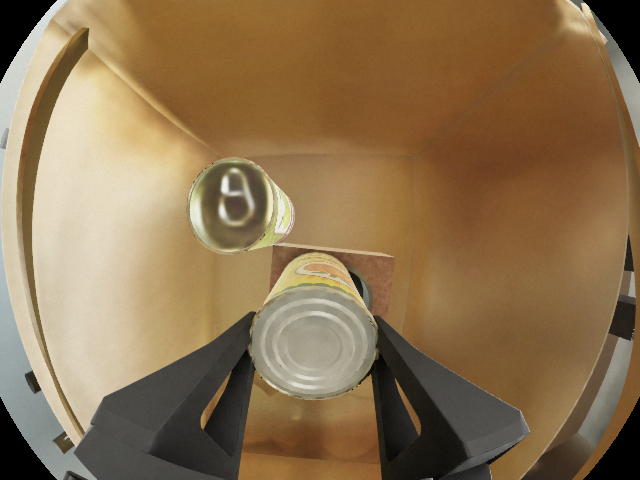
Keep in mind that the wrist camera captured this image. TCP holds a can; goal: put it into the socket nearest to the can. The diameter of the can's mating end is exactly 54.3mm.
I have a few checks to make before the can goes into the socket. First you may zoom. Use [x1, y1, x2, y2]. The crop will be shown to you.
[260, 180, 460, 380]
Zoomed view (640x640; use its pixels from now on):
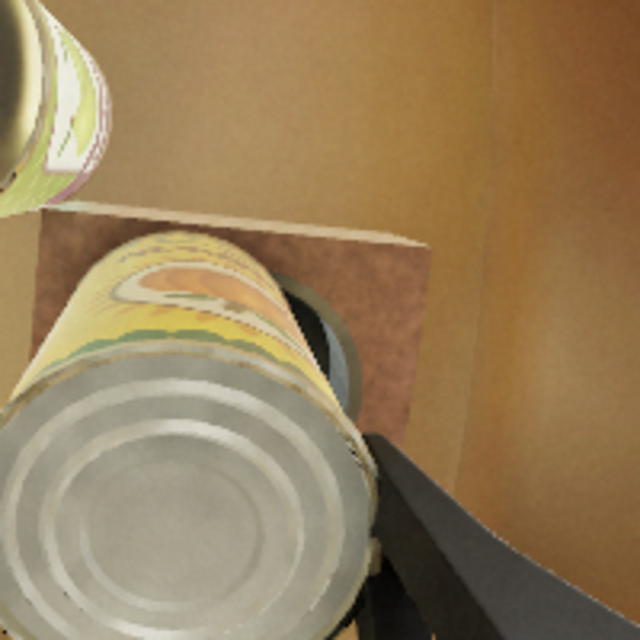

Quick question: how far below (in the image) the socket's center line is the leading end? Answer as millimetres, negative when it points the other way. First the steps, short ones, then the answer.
Leading end at x=178, y=347, socket at x=235, y=393
Gap along the axis ≈ 7.7 mm
Pushed straight in, it lands at x=179, y=340
Its miss has a component of 52.9 px up in the image
Scale that way ≈ 3.97 px/mm
Offset = 52.9 / 3.97 = 13.3 mm
So: -13.3

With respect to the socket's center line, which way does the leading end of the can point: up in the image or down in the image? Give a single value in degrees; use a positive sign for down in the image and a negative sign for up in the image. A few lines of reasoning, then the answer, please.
Leading end at x=178, y=347
50 mm back along its center line: x=175, y=430
If it were straight, that would be at x=168, y=411
The difference has a component of 20.0 px down in the image
At about 5.53 px/mm, that's 20.0 / 5.53 = 3.6 mm
Its back end leans asin(3.6 / 50) = 4° that way, so its leading end points up in the image
So: -4

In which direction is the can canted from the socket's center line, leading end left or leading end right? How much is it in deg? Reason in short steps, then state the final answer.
Leading end at x=178, y=347
50 mm back along its center line: x=175, y=430
If it were straight, that would be at x=168, y=411
The difference has a component of 6.1 px right
At about 5.89 px/mm, that's 6.1 / 5.89 = 1.0 mm
Its back end leans asin(1.0 / 50) = 1° that way, so its leading end points left
So: left, 1 degree

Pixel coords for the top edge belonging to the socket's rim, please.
x=236, y=279

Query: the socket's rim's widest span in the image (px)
228 px

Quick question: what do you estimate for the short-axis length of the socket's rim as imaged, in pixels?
215 px

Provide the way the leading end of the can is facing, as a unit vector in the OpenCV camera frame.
[-0.01, -0.10, 1.00]

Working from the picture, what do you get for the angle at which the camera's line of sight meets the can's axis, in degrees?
17 degrees
